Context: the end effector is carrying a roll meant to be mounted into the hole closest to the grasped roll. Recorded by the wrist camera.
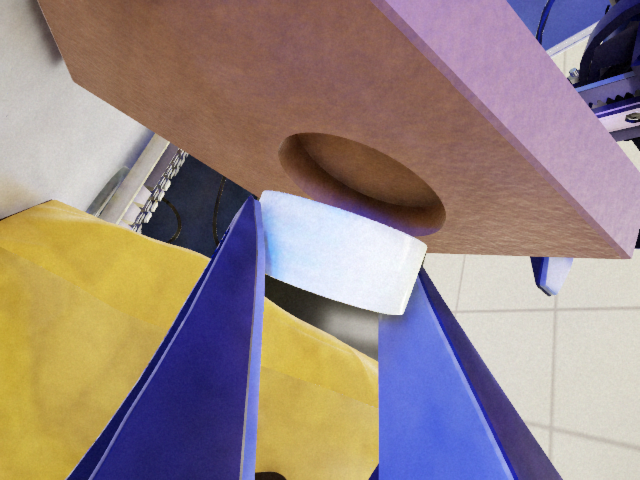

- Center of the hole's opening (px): [357, 192]
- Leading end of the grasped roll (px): [344, 219]
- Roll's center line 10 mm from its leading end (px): [331, 255]
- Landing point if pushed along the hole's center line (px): [357, 191]
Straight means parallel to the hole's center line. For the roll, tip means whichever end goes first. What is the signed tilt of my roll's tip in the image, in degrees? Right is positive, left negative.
-7°
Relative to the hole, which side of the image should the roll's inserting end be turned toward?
Right
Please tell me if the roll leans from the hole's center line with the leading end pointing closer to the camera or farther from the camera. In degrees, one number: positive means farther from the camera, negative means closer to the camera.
-12
